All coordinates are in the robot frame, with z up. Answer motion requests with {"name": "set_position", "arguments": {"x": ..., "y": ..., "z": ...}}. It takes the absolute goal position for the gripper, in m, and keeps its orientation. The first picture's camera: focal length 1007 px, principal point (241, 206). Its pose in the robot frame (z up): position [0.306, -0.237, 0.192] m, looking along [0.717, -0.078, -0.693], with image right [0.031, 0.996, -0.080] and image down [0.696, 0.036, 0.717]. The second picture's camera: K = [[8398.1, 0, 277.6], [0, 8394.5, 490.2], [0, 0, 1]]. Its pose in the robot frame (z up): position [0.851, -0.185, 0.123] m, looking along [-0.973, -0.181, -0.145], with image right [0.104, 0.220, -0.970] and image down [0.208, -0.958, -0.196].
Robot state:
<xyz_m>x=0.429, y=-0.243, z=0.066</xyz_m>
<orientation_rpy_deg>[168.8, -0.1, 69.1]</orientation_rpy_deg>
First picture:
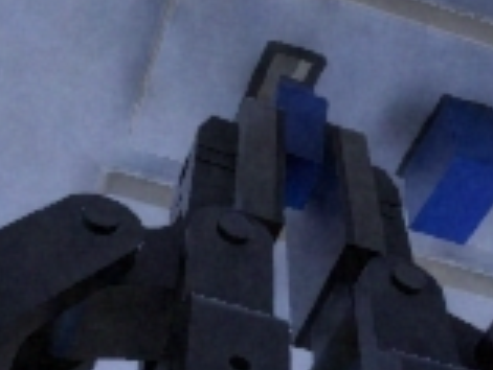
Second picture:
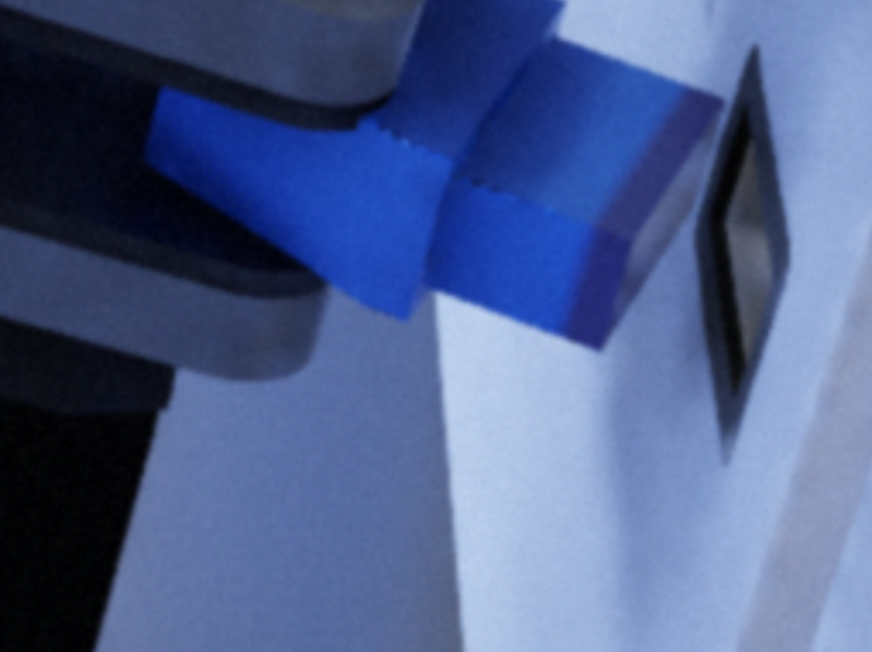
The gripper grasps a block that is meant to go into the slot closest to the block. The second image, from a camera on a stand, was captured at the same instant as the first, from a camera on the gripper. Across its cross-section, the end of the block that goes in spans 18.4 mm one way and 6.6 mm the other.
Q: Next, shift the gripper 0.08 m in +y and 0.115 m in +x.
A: {"name": "set_position", "arguments": {"x": 0.544, "y": -0.163, "z": 0.066}}
